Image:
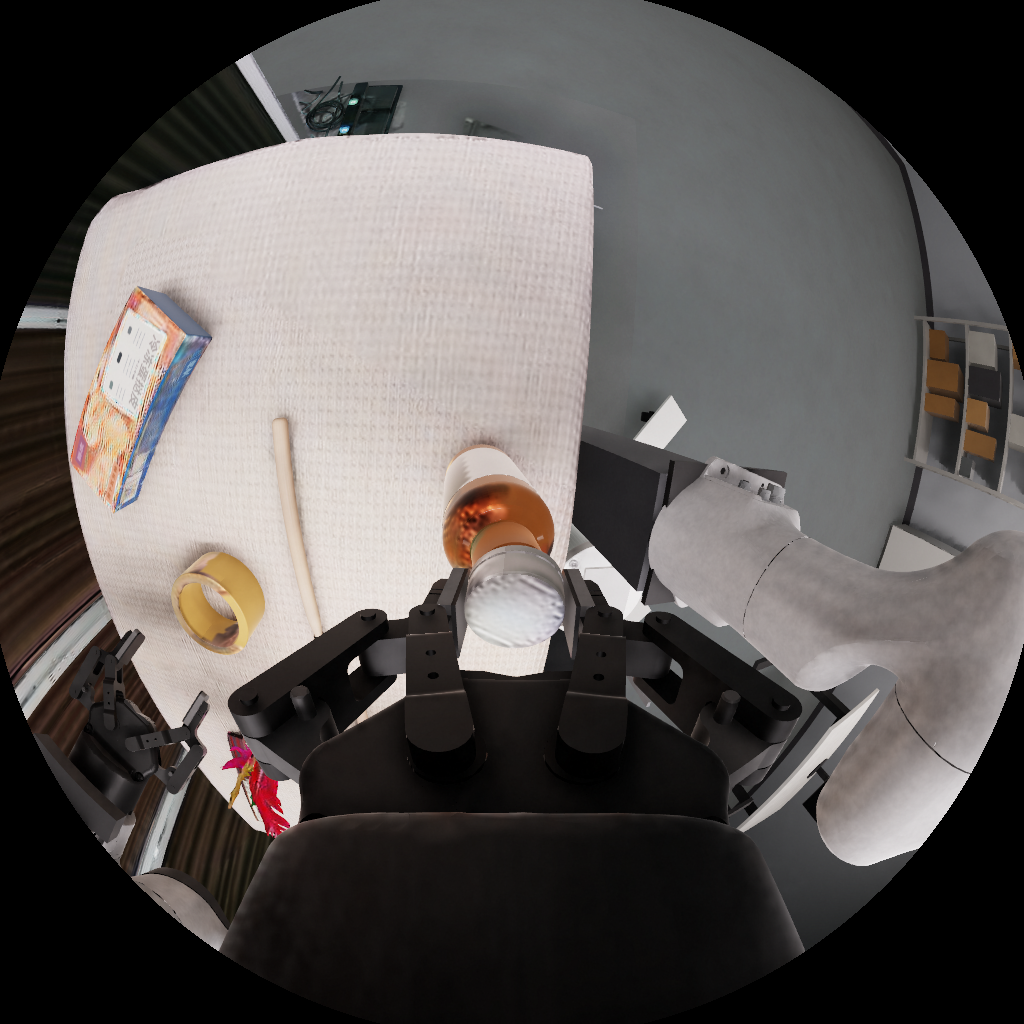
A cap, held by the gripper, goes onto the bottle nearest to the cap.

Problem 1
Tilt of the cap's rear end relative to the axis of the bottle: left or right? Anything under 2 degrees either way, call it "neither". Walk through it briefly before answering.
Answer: Leading end at [515, 585]
10 mm back along its center line: [515, 600]
If it were straight, that would be at [520, 598]
The difference has a component of 5.5 px left
At about 2.47 px/mm, that's 5.5 / 2.47 = 2.2 mm
Its rear end leans asin(2.2 / 10) = 13° that way, so its leading end points right
Answer: Left

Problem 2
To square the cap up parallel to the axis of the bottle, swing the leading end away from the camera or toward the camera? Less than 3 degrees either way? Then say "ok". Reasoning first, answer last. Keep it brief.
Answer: Leading end at [515, 585]
10 mm back along its center line: [515, 600]
If it were straight, that would be at [520, 598]
The difference has a component of 0.6 px away from the camera
At about 2.01 px/mm, that's 0.6 / 2.01 = 0.3 mm
Its rear end leans asin(0.3 / 10) = 2° that way, so its leading end points toward the camera
Answer: ok

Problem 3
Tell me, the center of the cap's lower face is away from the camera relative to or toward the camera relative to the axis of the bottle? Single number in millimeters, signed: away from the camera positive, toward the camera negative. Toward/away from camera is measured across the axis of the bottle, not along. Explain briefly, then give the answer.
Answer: Leading end at [515, 585], bottle at [512, 577]
Gap along the axis ≈ 7.7 mm
Pushed straight on, it lands at [512, 576]
Its miss has a component of 0.0 px toward the camera
Scale that way ≈ 1.91 px/mm
Offset = 0.0 / 1.91 = 0.0 mm
Answer: 0.0

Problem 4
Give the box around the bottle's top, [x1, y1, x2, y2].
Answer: [474, 541, 549, 608]

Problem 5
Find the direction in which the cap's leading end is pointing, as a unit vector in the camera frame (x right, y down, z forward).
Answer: [0.01, -0.43, 0.90]

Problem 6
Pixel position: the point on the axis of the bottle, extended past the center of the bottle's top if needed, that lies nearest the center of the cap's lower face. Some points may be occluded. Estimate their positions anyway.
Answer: [515, 585]
